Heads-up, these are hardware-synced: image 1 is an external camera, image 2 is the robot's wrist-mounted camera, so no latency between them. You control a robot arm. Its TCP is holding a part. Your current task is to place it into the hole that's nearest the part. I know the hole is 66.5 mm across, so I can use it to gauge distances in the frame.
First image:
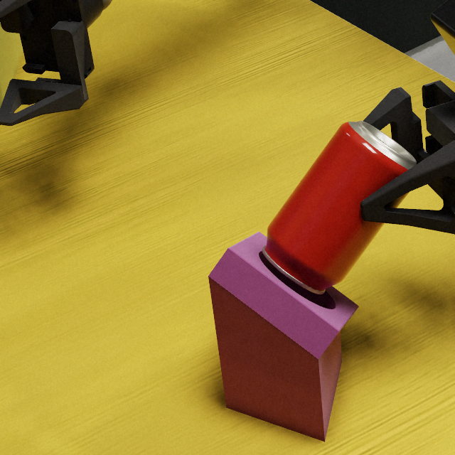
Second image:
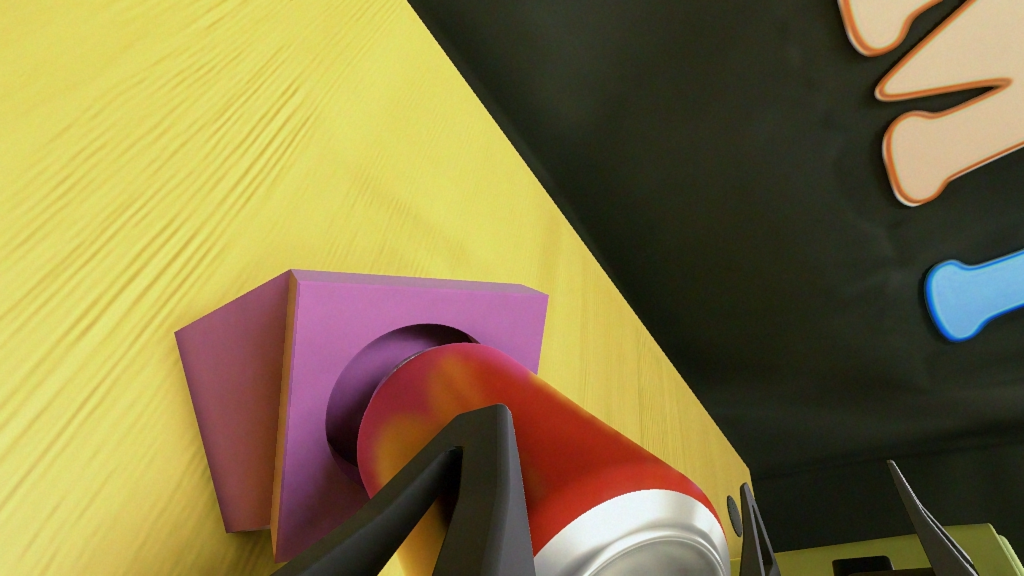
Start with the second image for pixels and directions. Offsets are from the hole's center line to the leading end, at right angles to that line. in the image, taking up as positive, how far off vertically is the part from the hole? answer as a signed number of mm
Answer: -1.7 mm

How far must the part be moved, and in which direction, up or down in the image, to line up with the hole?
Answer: 1.7 mm up

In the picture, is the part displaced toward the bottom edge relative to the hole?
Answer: Yes

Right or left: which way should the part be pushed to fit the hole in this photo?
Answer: It should be pushed to the left.

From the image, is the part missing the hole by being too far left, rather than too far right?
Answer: No

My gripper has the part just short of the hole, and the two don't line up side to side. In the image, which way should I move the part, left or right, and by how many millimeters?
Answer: Left, 6.2 mm
